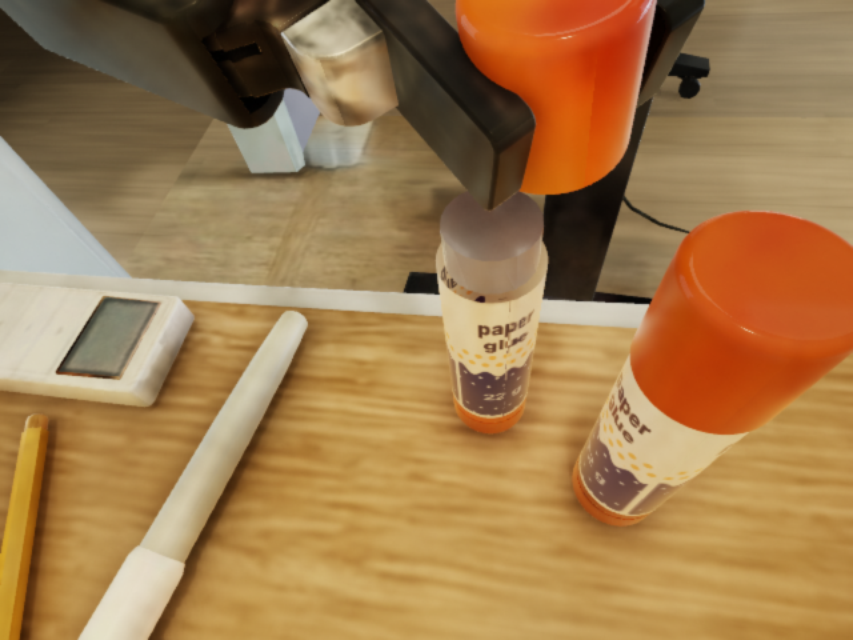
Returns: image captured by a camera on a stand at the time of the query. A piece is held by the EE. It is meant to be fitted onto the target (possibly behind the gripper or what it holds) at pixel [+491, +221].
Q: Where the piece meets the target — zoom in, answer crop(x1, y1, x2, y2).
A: crop(380, 0, 830, 450)
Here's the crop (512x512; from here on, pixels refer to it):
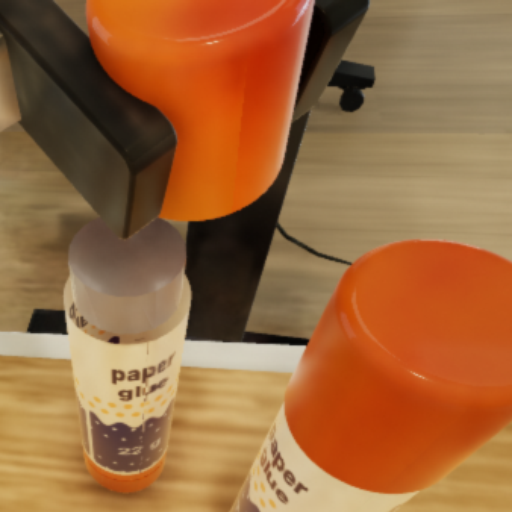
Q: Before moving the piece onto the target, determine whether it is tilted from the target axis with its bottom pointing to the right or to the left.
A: right
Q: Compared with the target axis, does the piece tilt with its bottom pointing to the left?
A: no
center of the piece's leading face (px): (194, 154)
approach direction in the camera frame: [0.10, 0.55, 0.83]
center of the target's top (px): (126, 251)
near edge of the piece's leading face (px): (192, 223)
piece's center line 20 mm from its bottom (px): (195, 37)
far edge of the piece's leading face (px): (195, 93)
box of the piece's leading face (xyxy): [110, 93, 283, 223]
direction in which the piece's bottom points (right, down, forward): [0.22, 0.41, 0.89]
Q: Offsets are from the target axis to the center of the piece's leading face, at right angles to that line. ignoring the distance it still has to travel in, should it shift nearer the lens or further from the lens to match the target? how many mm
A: nearer the lens, 4.5 mm
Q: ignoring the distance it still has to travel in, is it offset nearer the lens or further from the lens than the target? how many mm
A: further from the lens, 4.5 mm
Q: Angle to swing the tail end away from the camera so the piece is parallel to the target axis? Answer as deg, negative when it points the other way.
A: 10
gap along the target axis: 17.2 mm
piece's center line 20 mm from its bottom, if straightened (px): (211, 20)
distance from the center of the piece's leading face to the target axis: 11.0 mm
